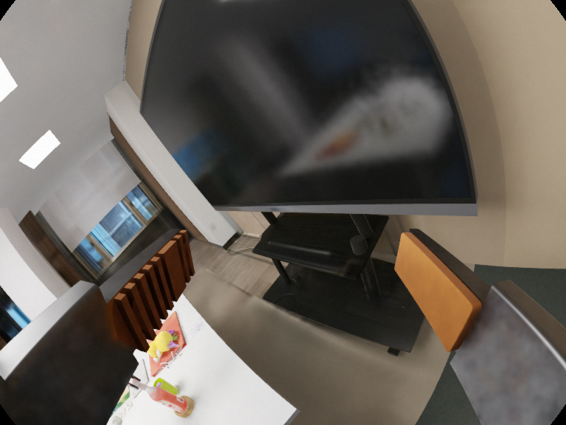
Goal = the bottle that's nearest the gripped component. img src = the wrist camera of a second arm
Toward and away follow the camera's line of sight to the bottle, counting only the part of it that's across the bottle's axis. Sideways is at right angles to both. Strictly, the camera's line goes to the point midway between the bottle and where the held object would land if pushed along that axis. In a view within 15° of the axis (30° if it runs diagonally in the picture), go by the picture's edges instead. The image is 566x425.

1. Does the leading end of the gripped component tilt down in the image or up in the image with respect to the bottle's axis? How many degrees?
Unclear from this view: probably between 14.0° up and 16.0° down. I'd look again from closer, or from another side.
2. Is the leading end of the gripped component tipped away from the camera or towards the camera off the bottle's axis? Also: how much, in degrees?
Can't tell exactly from this view: somewhere between 19.0° towards and 11.0° away. I'd look again from closer, or from another side.
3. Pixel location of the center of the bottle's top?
(140, 385)
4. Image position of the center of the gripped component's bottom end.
(138, 384)
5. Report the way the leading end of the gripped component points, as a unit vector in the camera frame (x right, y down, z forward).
[0.60, 0.69, 0.40]
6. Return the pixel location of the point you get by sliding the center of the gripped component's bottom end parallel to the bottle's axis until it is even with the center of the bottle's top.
(140, 385)
